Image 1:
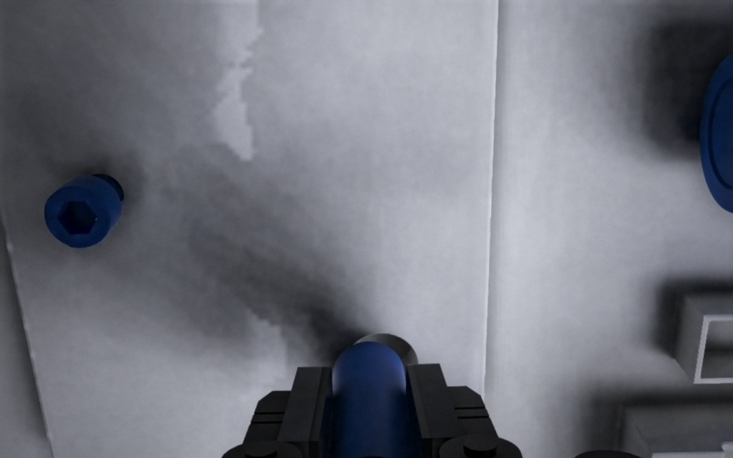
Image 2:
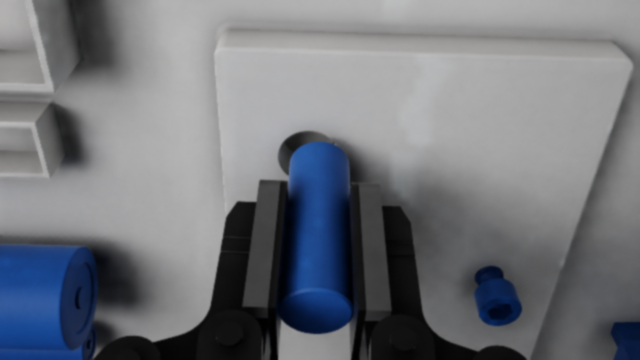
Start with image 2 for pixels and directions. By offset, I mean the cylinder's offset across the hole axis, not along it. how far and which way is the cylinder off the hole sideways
3.0 mm right
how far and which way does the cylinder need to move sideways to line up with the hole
3.0 mm left
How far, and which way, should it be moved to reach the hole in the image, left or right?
3.0 mm left
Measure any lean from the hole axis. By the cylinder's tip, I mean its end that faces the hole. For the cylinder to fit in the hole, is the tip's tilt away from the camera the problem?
No
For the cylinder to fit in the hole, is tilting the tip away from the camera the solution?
Yes
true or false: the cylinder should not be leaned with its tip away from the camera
false
